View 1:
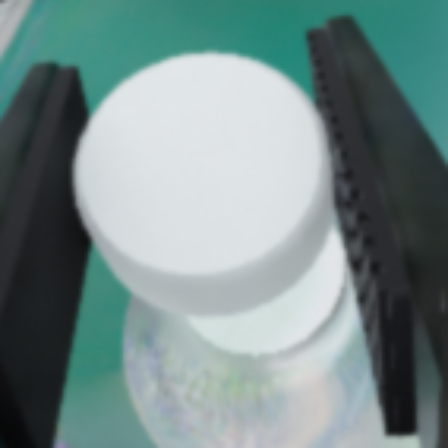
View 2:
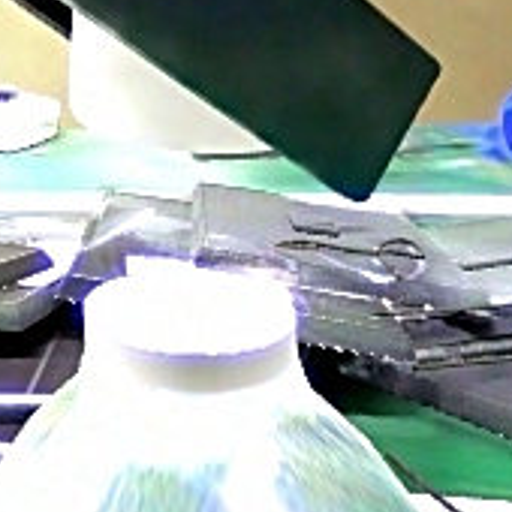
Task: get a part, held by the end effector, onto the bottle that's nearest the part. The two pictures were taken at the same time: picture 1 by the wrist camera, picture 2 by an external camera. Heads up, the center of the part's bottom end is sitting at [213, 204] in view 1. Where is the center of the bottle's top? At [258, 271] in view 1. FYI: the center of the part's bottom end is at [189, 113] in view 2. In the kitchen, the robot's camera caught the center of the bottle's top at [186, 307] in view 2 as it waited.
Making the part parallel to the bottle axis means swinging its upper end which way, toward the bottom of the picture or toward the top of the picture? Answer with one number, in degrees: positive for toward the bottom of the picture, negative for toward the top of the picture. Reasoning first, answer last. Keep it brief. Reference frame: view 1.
Lower end at [213, 204]
10 mm back along its center line: [205, 178]
If it were straight, that would be at [195, 180]
The difference has a component of 0.9 px toward the top of the picture
At about 6.62 px/mm, that's 0.9 / 6.62 = 0.1 mm
Its upper end leans asin(0.1 / 10) = 1° that way, so its lower end points toward the bottom of the picture
Answer: +1
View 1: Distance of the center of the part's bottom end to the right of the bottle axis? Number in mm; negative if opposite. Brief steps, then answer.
Lower end at [213, 204], bottle at [258, 271]
Gap along the axis ≈ 28.0 mm
Pushed straight on, it lands at [254, 255]
Its miss has a component of 3.1 px to the left
Scale that way ≈ 5.65 px/mm
Offset = 3.1 / 5.65 = 0.5 mm
Answer: -0.5
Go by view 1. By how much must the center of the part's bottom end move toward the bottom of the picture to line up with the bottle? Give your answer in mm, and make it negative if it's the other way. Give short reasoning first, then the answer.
Lower end at [213, 204], bottle at [258, 271]
Gap along the axis ≈ 28.0 mm
Pushed straight on, it lands at [254, 255]
Its miss has a component of 16.3 px toward the top of the picture
Scale that way ≈ 5.39 px/mm
Offset = 16.3 / 5.39 = 3.0 mm
Answer: +3.0
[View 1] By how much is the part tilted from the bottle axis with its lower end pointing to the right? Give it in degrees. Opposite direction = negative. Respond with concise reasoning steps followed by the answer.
Lower end at [213, 204]
10 mm back along its center line: [205, 178]
If it were straight, that would be at [195, 180]
The difference has a component of 9.9 px to the right
At about 7.02 px/mm, that's 9.9 / 7.02 = 1.4 mm
Its upper end leans asin(1.4 / 10) = 8° that way, so its lower end points to the left
Answer: -8
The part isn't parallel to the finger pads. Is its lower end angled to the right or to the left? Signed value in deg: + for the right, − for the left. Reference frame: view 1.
0
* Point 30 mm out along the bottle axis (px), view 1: [214, 218]
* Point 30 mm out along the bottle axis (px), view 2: [171, 102]
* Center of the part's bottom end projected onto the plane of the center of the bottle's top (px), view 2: [203, 303]
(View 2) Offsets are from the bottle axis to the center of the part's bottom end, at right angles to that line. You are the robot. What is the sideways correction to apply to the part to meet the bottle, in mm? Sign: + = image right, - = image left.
-2.5 mm
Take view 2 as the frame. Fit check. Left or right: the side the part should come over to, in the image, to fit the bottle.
Left
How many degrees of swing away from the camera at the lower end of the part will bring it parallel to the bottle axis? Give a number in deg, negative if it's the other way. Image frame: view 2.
-7
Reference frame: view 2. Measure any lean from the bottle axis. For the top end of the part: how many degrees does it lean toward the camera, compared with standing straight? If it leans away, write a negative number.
+7°
